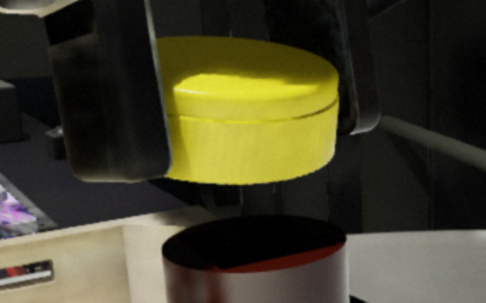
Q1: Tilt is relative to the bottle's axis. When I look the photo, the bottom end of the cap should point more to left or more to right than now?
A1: right

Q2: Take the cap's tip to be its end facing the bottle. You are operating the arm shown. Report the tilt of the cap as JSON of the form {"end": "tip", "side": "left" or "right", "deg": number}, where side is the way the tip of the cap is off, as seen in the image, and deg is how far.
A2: {"end": "tip", "side": "left", "deg": 7}

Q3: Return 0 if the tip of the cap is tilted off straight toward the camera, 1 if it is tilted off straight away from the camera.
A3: 1

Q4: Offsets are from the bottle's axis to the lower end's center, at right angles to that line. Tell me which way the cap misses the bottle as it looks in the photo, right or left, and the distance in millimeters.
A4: Left, 4.6 millimeters

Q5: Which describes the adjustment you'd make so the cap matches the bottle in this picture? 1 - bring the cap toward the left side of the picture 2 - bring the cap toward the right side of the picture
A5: 2

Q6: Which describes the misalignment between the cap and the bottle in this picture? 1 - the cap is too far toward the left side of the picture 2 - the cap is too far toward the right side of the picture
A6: 1

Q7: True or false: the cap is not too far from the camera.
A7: False

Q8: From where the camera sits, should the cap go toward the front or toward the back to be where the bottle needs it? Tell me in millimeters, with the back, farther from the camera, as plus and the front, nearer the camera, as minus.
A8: -6.9 mm
